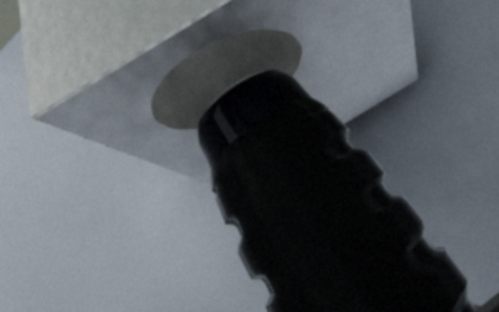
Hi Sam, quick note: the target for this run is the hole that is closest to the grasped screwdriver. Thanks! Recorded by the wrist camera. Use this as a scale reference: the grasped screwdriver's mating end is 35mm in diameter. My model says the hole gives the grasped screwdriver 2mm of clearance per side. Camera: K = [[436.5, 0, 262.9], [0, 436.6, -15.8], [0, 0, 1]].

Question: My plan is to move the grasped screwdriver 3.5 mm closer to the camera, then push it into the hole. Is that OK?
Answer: No. Tilt the grasped screwdriver's back end 8 deg left and 7 deg closer to the camera, pivoting on its leading end. Then make that move, and push it straight in.
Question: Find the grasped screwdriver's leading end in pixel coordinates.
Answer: (236, 93)
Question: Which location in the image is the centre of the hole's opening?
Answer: (230, 83)
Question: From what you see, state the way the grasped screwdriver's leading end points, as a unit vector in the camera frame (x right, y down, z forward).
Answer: [-0.55, -0.68, 0.48]
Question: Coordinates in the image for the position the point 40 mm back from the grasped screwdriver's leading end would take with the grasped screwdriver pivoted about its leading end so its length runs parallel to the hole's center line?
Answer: (313, 265)
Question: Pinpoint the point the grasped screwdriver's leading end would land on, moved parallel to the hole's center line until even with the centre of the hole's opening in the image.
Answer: (234, 89)
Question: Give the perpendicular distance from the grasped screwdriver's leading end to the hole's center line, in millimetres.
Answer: 3.5 mm
